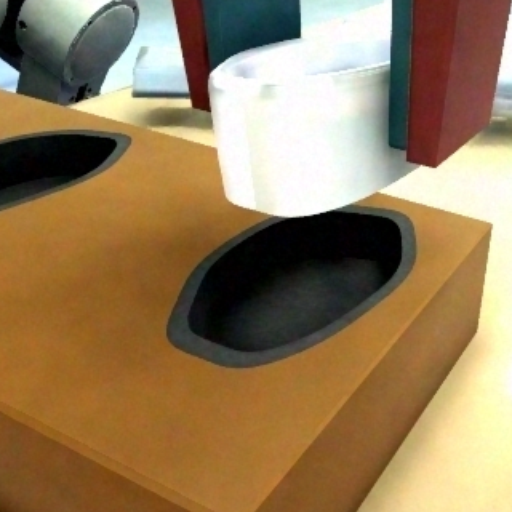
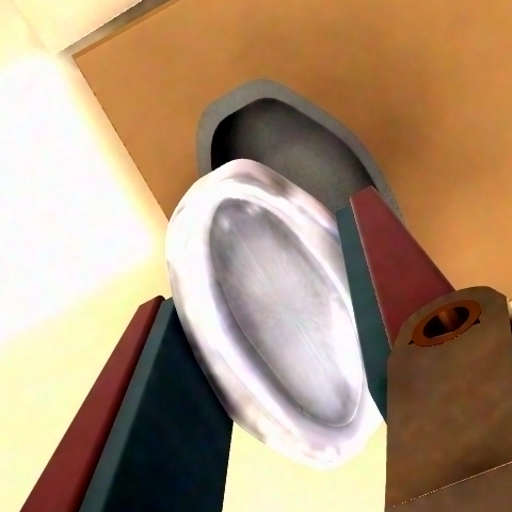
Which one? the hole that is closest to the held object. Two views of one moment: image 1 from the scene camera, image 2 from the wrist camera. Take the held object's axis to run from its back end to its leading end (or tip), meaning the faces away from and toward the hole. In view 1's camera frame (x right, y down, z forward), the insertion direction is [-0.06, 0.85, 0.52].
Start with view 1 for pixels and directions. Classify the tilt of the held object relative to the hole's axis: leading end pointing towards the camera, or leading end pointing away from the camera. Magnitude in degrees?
away, 1 deg
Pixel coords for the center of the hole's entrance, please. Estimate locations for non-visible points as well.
(303, 267)
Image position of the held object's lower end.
(342, 149)
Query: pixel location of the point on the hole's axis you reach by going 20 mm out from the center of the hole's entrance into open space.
(301, 163)
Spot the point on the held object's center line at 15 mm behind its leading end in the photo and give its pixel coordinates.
(340, 55)
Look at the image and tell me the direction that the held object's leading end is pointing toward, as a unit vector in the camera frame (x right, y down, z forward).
[-0.03, 0.84, 0.53]
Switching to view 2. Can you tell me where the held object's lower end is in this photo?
(285, 290)
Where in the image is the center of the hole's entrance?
(304, 217)
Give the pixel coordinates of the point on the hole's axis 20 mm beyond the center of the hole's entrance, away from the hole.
(306, 252)
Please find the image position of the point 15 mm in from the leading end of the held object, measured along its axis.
(285, 326)
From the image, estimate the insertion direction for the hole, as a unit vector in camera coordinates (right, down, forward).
[-0.02, -0.10, 1.00]
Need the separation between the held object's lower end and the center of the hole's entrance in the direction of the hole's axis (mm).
22.7 mm
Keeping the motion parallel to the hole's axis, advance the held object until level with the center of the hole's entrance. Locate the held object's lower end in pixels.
(286, 245)
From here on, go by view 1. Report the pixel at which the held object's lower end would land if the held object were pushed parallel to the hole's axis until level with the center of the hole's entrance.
(341, 268)
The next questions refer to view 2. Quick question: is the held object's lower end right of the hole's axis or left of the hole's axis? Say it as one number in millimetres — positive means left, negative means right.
3.6
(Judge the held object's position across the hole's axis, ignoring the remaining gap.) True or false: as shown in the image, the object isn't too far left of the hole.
False
